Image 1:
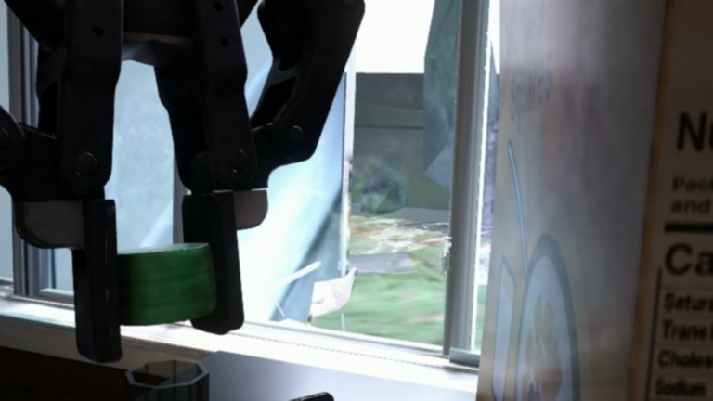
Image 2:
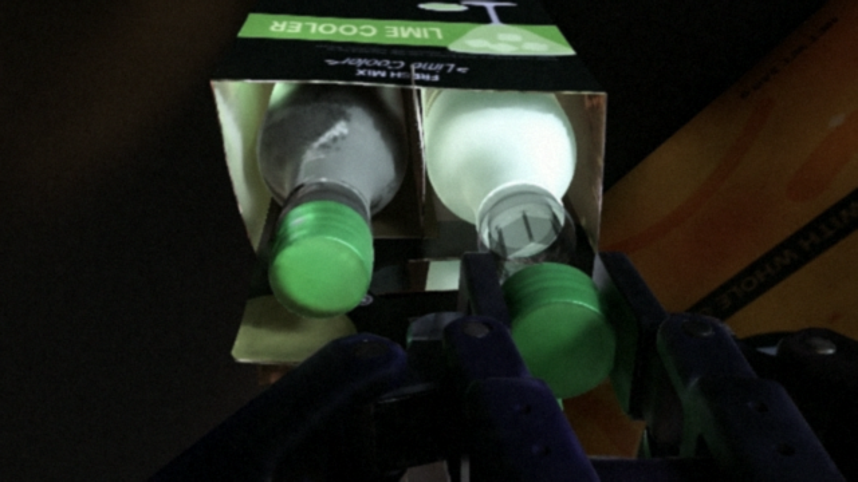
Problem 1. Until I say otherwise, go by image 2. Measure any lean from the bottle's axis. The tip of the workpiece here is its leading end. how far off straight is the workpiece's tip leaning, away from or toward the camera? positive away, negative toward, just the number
+8°
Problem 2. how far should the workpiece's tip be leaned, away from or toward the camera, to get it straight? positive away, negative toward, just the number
-8°
